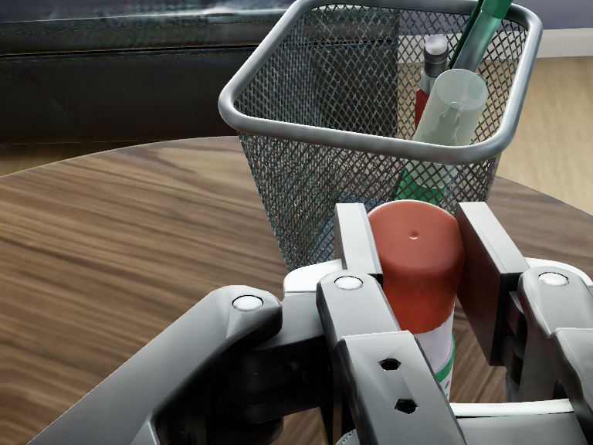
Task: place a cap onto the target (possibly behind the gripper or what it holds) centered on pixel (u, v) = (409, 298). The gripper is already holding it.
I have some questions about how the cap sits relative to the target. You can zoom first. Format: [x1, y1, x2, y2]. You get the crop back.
[320, 230, 490, 400]
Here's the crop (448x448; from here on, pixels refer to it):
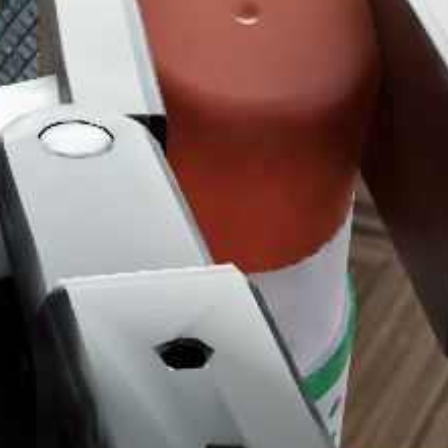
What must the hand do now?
Swing the cap's rear end 6 degrees left, pivoting on its lower end. Shift the cap 1.9 mm right and 2.6 mm farther from the camera. Then push it straight on.
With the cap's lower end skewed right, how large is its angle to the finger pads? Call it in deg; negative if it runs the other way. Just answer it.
-1
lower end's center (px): [217, 165]
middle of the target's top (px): [236, 179]
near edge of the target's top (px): [232, 274]
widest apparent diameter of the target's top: 236 px
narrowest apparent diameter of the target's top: 180 px
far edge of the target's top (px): [239, 93]
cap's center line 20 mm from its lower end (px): [244, 23]
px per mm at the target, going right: 10.1
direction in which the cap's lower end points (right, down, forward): [-0.01, 0.70, 0.71]
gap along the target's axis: 5.2 mm
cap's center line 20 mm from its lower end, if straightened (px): [222, 20]
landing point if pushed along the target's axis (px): [216, 199]
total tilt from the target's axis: 6 degrees
